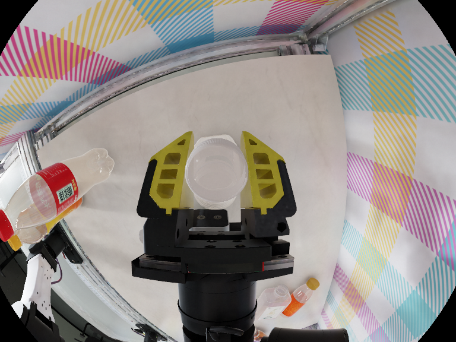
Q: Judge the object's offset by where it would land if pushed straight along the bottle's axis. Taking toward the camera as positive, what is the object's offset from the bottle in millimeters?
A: 24 mm
